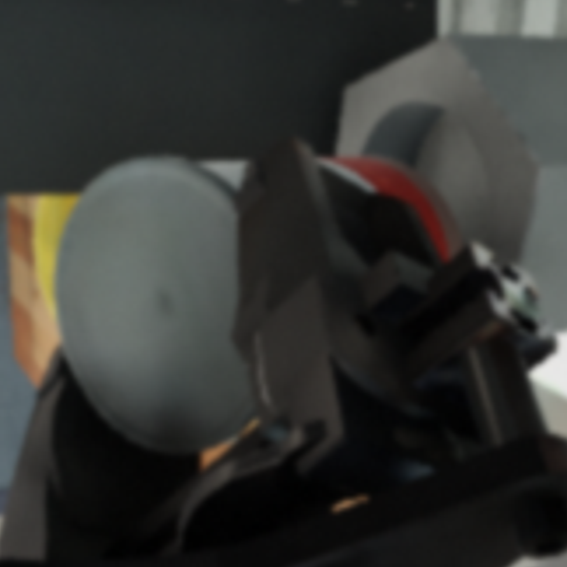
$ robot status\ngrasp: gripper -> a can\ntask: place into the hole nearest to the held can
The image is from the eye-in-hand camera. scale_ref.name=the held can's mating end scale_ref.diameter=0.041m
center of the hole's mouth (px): (416, 205)
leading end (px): (370, 259)
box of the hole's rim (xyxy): [355, 101, 490, 306]
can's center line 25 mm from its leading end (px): (299, 275)
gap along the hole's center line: 14.0 mm
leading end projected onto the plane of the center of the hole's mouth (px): (424, 252)
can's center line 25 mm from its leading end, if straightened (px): (262, 274)
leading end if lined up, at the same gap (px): (362, 210)

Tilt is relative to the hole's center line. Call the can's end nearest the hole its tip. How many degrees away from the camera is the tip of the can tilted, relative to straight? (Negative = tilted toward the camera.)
22.8°
